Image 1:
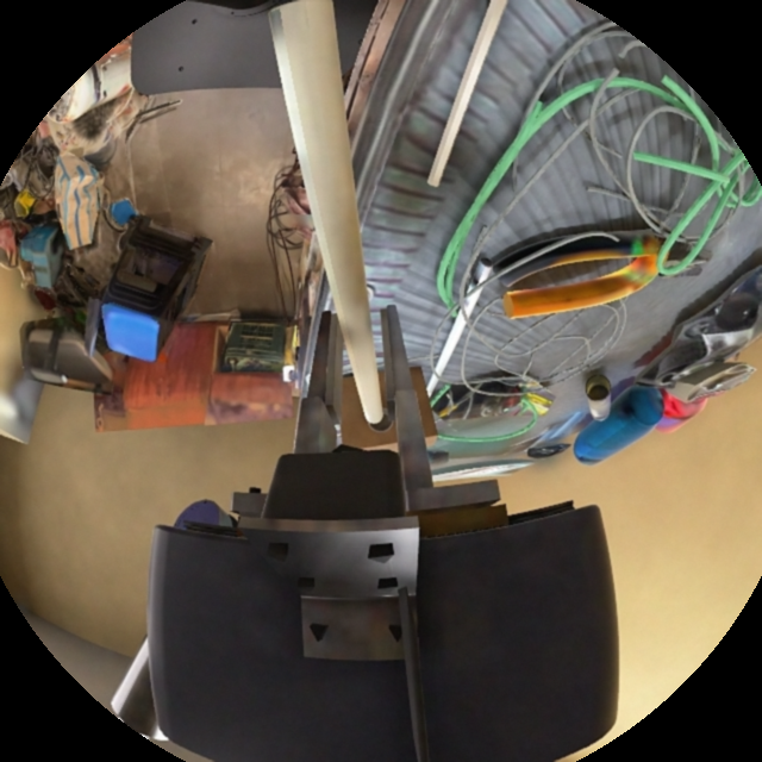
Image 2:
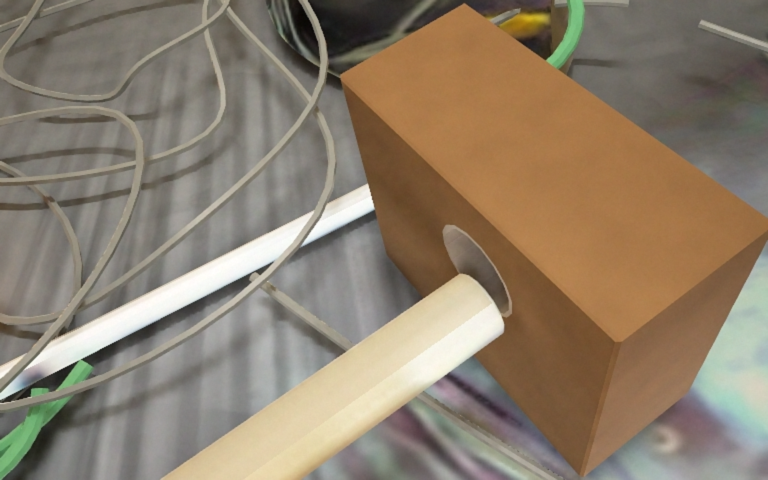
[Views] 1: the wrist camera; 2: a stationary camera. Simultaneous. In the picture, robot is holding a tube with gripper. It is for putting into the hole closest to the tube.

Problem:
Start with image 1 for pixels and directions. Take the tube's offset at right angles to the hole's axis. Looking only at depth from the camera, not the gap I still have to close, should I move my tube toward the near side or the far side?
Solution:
Toward the near side.
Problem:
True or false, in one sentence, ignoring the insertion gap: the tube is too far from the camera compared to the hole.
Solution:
True, it is too far from the camera.
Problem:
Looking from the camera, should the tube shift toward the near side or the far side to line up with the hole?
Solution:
Near side
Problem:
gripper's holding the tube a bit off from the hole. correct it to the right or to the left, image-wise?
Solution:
to the right
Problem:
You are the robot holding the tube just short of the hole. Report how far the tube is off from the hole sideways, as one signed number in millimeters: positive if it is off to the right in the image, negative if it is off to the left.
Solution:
-4.8 mm
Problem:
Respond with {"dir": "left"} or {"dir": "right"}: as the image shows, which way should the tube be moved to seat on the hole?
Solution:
{"dir": "right"}
